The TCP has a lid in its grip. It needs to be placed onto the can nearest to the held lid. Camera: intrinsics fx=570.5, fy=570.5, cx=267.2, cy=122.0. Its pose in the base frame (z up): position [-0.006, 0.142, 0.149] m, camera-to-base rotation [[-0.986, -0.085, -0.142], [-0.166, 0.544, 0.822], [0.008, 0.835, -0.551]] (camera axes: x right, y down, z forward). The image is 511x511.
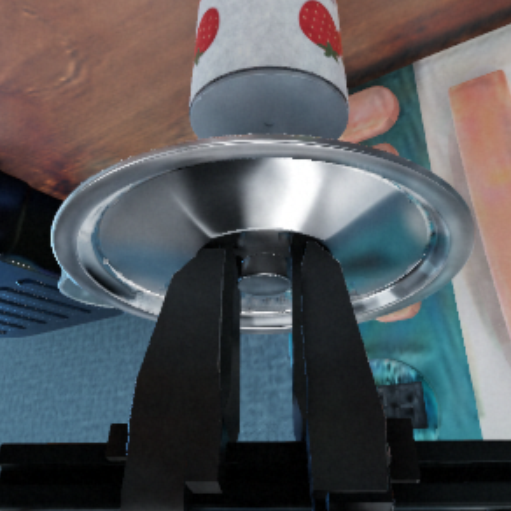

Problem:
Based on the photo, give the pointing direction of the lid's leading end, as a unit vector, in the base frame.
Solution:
[-0.01, 0.10, -0.99]
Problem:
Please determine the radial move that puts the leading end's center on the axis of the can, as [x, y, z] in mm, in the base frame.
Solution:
[-1.5, -1.1, 0.0]
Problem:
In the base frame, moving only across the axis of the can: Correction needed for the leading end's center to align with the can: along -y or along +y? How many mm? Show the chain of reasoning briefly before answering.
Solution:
Move right ≈ 1.6 mm, along [-0.99, -0.17, 0.00]
Move farther from the camera ≈ -0.8 mm, along [-0.17, 0.99, 0.00]
y: 1.6 × -0.17 + -0.8 × 0.99 = -1.1 mm
=> -y, 1.1 mm
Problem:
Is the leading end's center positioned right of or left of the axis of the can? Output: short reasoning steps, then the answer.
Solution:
Leading end at (264, 249), can at (269, 123)
Gap along the axis ≈ 36.4 mm
Pushed straight on, it lands at (263, 125)
Its miss has a component of 5.8 px left
Scale that way ≈ 3.55 px/mm
Offset = 5.8 / 3.55 = 1.6 mm
=> Left
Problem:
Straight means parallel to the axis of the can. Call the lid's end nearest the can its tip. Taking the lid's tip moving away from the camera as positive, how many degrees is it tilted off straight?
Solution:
6°
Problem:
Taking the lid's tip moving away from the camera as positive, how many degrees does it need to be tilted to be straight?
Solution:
-6°
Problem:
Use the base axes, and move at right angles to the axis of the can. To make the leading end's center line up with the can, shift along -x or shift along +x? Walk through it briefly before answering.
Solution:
Move right ≈ 1.6 mm, along [-0.99, -0.17, 0.00]
Move farther from the camera ≈ -0.8 mm, along [-0.17, 0.99, 0.00]
x: 1.6 × -0.99 + -0.8 × -0.17 = -1.4 mm
=> -x
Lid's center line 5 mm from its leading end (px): (264, 268)
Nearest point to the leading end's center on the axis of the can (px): (270, 247)
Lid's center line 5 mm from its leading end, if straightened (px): (264, 268)
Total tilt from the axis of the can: 6°
